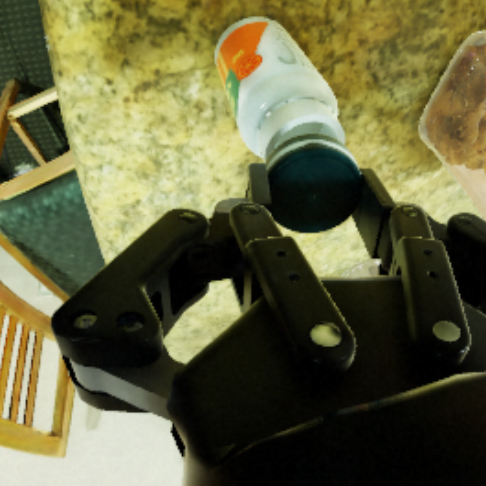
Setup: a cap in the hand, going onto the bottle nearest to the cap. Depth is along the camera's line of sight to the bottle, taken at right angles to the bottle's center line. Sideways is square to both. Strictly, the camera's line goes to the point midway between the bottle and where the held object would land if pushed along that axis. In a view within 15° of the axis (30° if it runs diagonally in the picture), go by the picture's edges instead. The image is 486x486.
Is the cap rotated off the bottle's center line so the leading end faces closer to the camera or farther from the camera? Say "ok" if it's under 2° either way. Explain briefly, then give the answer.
If it were straight, the cap would be seen about 48° from end-on
It's seen about 33° from end-on
Its back end leans 48 - 33 = 15° closer to the camera, so its leading end points farther from the camera
=> farther
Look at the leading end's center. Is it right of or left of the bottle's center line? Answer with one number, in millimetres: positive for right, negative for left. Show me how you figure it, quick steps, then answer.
Leading end at (309, 176), bottle at (306, 150)
Gap along the axis ≈ 15.8 mm
Pushed straight on, it lands at (298, 152)
Its miss has a component of 8.2 px left
Scale that way ≈ 2.23 px/mm
Offset = 8.2 / 2.23 = 3.7 mm
=> -3.7
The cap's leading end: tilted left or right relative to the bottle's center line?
right
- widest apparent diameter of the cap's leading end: 96 px
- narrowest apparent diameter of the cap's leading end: 80 px
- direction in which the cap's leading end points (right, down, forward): [0.01, -0.50, 0.87]
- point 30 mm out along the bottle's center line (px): (329, 197)
